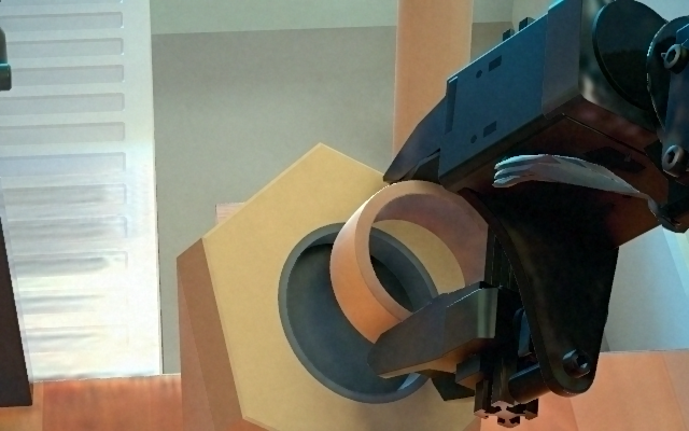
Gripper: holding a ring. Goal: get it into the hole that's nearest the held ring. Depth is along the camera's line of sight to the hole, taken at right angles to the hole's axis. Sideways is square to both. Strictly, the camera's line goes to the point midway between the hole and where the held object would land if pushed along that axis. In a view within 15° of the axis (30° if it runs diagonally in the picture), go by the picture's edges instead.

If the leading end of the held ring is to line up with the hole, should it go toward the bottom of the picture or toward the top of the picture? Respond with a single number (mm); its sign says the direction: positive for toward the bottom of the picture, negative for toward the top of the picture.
0.7
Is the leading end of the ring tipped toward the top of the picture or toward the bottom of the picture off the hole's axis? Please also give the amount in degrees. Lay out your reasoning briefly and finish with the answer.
Leading end at (405, 281)
10 mm back along its center line: (422, 264)
If it were straight, that would be at (425, 267)
The difference has a component of 4.0 px toward the top of the picture
At about 4.19 px/mm, that's 4.0 / 4.19 = 1.0 mm
Its tail end leans asin(1.0 / 10) = 6° that way, so its leading end points toward the bottom of the picture
Final answer: down, 6 degrees
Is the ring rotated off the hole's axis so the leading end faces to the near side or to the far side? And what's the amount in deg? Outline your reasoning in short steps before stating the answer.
If it were straight, the ring would be seen about 36° from end-on
It's seen about 35° from end-on
Its tail end leans 36 - 35 = 1° to the near side, so its leading end points to the far side
Final answer: far side, 1 degree
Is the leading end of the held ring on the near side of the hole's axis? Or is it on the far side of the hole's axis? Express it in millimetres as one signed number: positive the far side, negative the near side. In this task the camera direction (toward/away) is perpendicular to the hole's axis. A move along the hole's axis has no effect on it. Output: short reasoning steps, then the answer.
Leading end at (405, 281), hole at (363, 311)
Gap along the axis ≈ 9.5 mm
Pushed straight in, it lands at (386, 293)
Its miss has a component of 29.3 px to the far side
Scale that way ≈ 3.34 px/mm
Offset = 29.3 / 3.34 = 8.8 mm
Final answer: 8.8
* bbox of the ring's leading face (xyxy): [329, 205, 479, 358]
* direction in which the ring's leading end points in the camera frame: [-0.40, 0.41, 0.82]
